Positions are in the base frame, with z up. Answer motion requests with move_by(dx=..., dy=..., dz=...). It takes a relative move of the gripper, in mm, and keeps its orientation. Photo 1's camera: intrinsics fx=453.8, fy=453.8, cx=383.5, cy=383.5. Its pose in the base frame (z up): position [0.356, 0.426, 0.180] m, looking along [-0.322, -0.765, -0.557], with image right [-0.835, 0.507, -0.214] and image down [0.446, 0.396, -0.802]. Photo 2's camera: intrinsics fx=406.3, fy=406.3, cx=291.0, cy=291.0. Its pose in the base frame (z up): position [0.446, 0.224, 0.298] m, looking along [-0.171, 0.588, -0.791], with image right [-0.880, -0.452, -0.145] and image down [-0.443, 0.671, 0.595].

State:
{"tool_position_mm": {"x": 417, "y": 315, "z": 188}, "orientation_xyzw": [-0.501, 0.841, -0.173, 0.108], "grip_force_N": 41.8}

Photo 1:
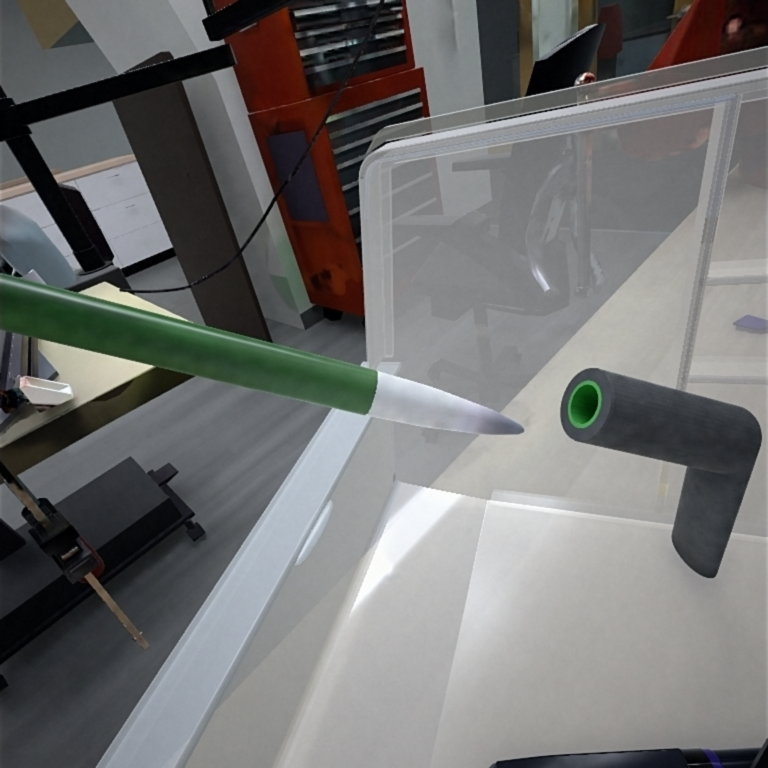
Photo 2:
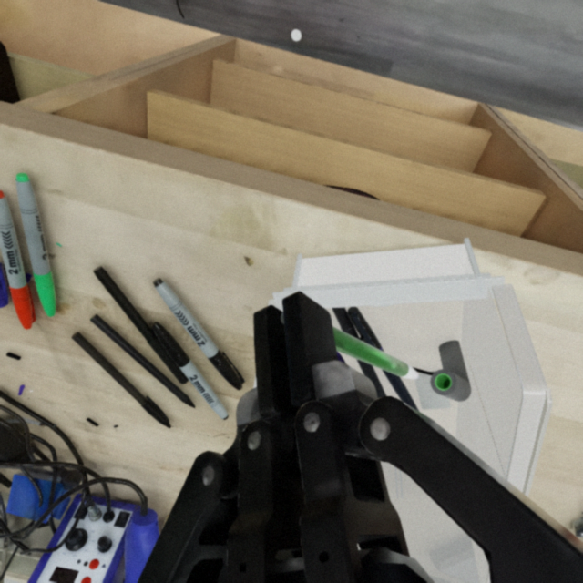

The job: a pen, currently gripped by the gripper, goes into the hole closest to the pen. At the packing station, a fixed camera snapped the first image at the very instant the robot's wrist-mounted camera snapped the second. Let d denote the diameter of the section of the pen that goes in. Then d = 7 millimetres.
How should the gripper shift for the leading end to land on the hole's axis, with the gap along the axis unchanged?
move_by(dx=-6, dy=-8, dz=3)

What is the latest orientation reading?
[-0.501, 0.841, -0.173, 0.108]
